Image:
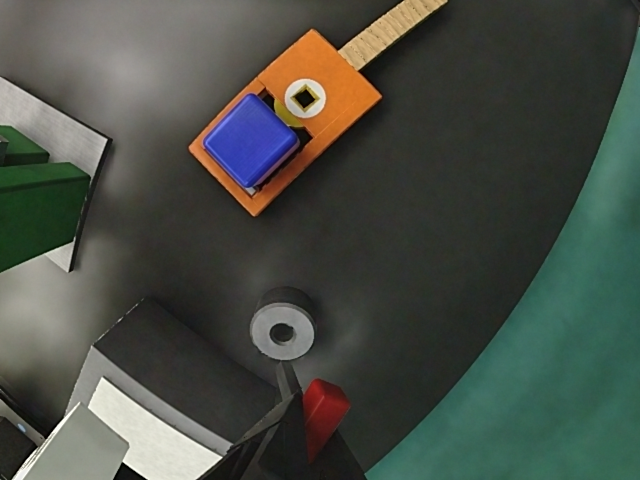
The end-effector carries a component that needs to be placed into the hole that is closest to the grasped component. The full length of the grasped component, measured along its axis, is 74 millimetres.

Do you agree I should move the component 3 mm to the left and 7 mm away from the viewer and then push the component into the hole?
Not yet. That move goes the wrong way. Swing the component's rear end 10° to the left and 13° away from the viewer, pivoting on its leading end. Shift the component 3 mm to the left and 7 mm toward the viewer. Then slide it straight in.
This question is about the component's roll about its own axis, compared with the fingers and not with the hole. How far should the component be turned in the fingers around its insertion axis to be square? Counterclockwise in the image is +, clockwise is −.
-18°
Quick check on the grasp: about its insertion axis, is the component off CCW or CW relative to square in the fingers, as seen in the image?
CCW
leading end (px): [283, 367]
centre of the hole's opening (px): [282, 334]
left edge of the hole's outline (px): [270, 332]
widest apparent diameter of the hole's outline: 26 px
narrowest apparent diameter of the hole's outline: 21 px
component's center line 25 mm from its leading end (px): [289, 387]
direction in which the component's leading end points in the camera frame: [-0.23, -0.05, 0.97]
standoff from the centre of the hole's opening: 26 mm
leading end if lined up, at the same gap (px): [279, 357]
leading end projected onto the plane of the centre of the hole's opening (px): [286, 344]
